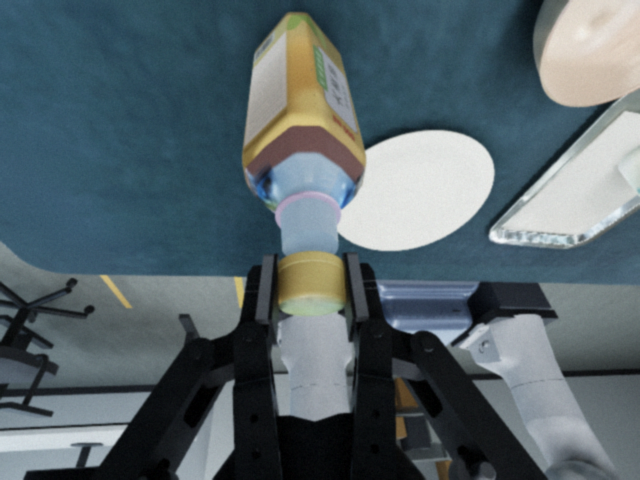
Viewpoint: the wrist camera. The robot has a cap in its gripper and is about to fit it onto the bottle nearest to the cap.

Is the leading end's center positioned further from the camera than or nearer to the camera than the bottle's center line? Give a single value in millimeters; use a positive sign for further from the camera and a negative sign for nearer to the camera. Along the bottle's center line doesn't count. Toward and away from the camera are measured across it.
9.2

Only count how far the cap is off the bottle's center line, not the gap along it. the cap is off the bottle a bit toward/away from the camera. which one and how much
away, 9.2 mm

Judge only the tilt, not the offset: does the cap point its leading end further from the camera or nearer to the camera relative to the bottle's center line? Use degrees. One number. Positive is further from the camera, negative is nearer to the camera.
-8

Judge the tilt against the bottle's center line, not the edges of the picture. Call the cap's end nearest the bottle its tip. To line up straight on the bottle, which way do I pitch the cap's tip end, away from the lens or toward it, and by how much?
Away from the lens, 8°

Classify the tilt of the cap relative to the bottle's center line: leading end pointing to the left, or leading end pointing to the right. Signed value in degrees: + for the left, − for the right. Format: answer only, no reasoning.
-1

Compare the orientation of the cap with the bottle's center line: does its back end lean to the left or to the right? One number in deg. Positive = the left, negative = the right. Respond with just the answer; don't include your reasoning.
1

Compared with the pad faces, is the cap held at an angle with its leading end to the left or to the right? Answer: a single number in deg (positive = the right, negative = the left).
-1

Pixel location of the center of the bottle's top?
(310, 247)

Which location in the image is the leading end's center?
(310, 265)

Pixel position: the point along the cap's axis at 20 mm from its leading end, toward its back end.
(311, 305)

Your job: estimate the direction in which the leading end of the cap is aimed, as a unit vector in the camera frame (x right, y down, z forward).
[-0.05, -0.87, 0.50]

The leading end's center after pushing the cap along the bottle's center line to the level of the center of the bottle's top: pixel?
(310, 258)
